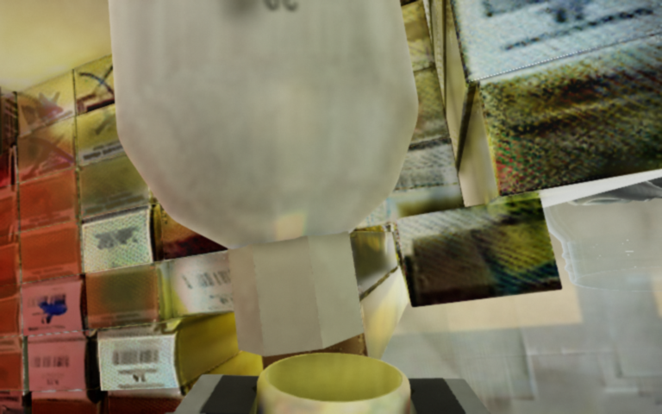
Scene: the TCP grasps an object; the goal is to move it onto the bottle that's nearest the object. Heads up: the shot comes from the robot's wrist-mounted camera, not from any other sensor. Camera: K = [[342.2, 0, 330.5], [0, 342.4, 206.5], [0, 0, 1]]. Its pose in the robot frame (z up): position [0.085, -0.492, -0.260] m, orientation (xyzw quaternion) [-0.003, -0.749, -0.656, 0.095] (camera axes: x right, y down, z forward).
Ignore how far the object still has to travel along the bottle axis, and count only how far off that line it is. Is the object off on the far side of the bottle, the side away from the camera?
Yes

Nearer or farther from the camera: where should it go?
nearer

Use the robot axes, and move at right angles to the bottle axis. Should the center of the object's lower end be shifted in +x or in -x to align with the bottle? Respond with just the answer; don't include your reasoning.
+x

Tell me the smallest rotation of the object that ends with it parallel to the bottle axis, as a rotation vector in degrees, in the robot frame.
[1, -10, 0]

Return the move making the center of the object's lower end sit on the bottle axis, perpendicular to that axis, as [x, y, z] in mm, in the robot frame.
[5.4, -2.0, 0.0]
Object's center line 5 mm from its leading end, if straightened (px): x=336, y=396
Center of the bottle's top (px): x=304, y=334
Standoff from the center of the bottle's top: 10 mm
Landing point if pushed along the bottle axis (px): x=327, y=328
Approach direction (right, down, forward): [-0.15, -0.98, 0.12]

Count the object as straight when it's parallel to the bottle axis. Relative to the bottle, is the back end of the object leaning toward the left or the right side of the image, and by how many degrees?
Toward the left side, 9.6 degrees
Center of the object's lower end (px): x=333, y=372
